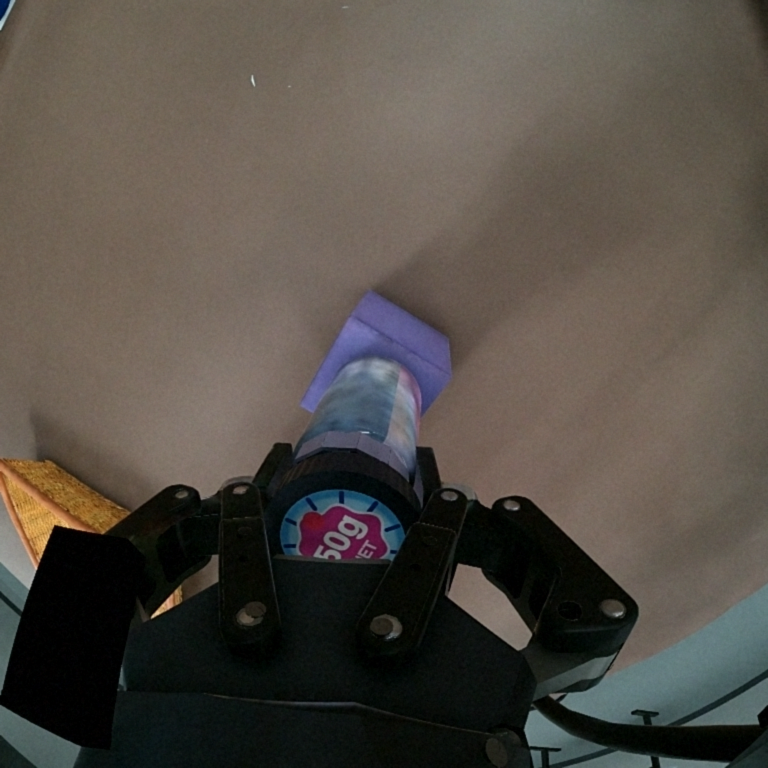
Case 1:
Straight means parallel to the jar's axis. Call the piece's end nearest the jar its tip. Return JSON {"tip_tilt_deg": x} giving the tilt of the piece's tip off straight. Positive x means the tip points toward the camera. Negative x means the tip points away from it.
{"tip_tilt_deg": -14}
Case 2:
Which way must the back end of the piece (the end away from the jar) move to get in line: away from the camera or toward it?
Away from the camera
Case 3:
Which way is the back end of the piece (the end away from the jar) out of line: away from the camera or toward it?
Toward it
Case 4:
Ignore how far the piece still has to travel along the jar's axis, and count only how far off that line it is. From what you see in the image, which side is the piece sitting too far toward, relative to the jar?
The right
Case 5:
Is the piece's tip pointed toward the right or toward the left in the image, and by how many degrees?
Toward the left, 3°
